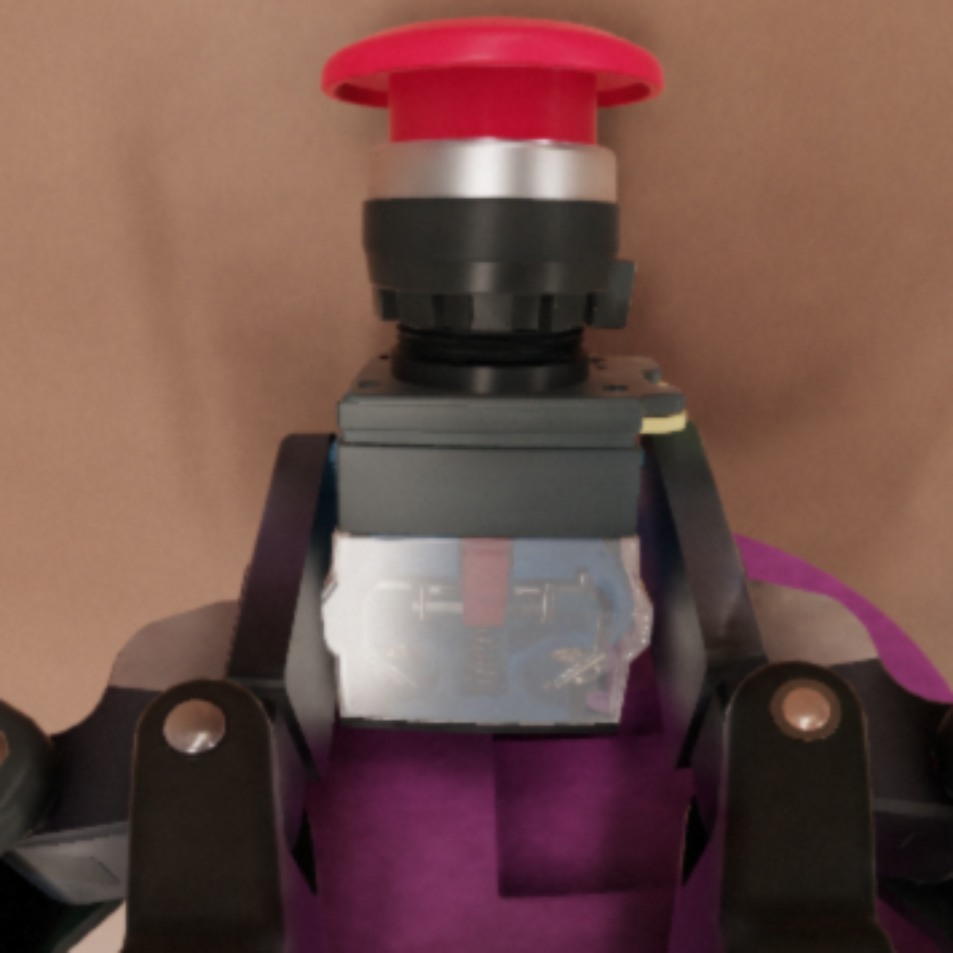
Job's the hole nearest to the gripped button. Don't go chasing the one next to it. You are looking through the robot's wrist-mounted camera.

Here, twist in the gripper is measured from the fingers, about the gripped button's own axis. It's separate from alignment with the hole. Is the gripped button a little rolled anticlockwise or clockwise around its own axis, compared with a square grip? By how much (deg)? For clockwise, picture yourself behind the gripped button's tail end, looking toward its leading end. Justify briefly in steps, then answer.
Across its leading end, its midline runs from [357, 673] to [602, 679]
Square in the fingers, that would run from [357, 674] to [601, 678]
So it's rolled about 1° clockwise
Answer: 1° clockwise
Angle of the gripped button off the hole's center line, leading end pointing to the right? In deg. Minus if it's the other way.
8
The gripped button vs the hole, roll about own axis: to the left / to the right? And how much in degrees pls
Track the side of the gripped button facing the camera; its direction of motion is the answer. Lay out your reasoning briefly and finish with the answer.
Across its leading end, its midline runs from [357, 673] to [602, 679]
Matched to the hole, that would run from [356, 677] to [601, 675]
So it's rolled about 3° to the left
Answer: 3° left
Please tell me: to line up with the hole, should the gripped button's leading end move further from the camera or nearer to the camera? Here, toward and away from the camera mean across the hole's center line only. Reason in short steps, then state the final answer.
Leading end at [479, 679], hole at [645, 783]
Gap along the axis ≈ 6.5 mm
Pushed straight in, it lands at [477, 704]
Its miss has a component of 38.1 px further from the camera
Scale that way ≈ 6.3 px/mm
Offset = 38.1 / 6.3 = 6.0 mm
Answer: Nearer
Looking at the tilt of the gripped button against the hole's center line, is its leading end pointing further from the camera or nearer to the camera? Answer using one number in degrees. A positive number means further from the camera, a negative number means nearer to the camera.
-23
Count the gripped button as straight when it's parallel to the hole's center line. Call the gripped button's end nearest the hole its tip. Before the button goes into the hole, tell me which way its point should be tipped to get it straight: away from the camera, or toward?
Away
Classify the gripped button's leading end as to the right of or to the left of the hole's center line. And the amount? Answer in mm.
24.6 mm left
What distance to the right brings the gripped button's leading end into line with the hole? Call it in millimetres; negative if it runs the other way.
24.6
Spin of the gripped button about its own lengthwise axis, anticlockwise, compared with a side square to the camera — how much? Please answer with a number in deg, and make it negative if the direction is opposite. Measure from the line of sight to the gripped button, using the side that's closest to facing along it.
1
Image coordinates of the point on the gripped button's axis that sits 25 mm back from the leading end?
[486, 504]
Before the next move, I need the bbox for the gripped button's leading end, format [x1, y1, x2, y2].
[340, 624, 616, 741]
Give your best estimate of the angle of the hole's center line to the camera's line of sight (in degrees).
30
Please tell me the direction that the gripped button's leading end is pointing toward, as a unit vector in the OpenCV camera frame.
[-0.01, 1.00, 0.09]
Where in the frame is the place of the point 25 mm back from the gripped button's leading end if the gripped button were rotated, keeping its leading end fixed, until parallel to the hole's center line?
[493, 553]
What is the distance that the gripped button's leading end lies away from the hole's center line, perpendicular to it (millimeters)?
25.4
